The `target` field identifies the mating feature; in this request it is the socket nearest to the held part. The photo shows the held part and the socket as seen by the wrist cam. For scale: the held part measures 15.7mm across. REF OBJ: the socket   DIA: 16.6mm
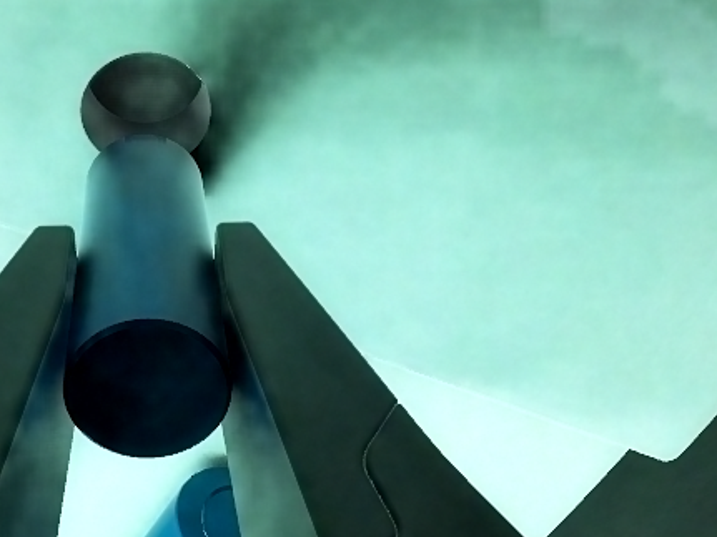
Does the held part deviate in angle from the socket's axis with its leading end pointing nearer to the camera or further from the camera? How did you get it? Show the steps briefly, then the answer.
If it were straight, the held part would be seen about 30° from end-on
It's seen about 23° from end-on
Its rear end leans 30 - 23 = 7° nearer to the camera, so its leading end points further from the camera
So: Further
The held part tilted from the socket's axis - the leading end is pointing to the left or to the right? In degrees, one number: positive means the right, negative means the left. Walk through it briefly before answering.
Leading end at (143, 187)
30 mm back along its center line: (146, 295)
If it were straight, that would be at (144, 325)
The difference has a component of 1.9 px to the right
At about 9.15 px/mm, that's 1.9 / 9.15 = 0.2 mm
Its rear end leans asin(0.2 / 30) = 0° that way
So: 0
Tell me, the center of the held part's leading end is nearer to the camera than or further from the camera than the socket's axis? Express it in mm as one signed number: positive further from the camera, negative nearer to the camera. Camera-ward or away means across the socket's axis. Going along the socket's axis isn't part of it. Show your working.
Leading end at (143, 187), socket at (145, 112)
Gap along the axis ≈ 1.6 mm
Pushed straight in, it lands at (143, 181)
Its miss has a component of 69.6 px further from the camera
Scale that way ≈ 6.61 px/mm
Offset = 69.6 / 6.61 = 10.5 mm
So: +10.5
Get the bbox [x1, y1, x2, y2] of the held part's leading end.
[86, 133, 202, 239]
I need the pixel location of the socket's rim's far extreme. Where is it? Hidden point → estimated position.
(145, 168)
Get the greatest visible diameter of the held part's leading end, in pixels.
117
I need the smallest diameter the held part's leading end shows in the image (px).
107
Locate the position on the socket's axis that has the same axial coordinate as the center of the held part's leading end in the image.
(145, 117)
